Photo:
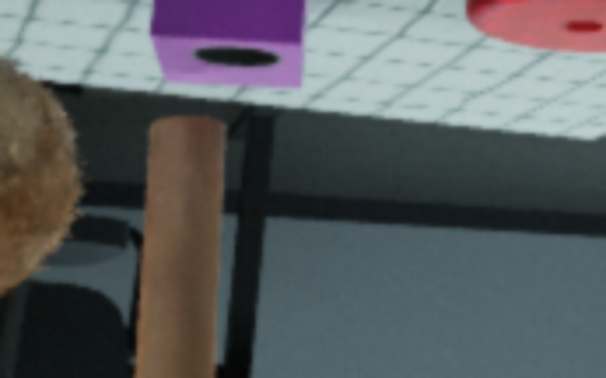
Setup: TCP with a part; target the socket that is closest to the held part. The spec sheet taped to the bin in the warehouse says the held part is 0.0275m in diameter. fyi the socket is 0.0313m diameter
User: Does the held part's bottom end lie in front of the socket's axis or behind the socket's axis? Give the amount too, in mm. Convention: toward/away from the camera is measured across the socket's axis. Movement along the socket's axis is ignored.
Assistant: Unclear from this view: probably between 8 mm in front and 17 mm behind. I'd look again from closer, or from another side.

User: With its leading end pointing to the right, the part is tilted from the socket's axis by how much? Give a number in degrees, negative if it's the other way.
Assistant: -3.1

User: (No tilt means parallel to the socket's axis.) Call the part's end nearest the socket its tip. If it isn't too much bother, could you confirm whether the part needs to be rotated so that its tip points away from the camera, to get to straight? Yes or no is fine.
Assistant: No

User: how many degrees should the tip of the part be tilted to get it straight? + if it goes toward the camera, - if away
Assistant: +5.7°

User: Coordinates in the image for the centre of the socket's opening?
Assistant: (237, 56)

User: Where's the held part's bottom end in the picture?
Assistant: (188, 124)

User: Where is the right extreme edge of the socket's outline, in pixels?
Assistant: (278, 59)

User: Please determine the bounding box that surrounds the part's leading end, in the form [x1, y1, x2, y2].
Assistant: [150, 114, 225, 134]

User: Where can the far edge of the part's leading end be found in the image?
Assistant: (187, 134)

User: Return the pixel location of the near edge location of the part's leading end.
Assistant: (188, 114)

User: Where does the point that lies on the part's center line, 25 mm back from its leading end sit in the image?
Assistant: (185, 187)

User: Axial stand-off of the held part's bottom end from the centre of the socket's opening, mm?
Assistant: 25 mm

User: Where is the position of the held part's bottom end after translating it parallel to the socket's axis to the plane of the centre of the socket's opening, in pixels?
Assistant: (195, 61)

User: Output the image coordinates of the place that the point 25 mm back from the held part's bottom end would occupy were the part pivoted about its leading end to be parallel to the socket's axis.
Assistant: (181, 189)
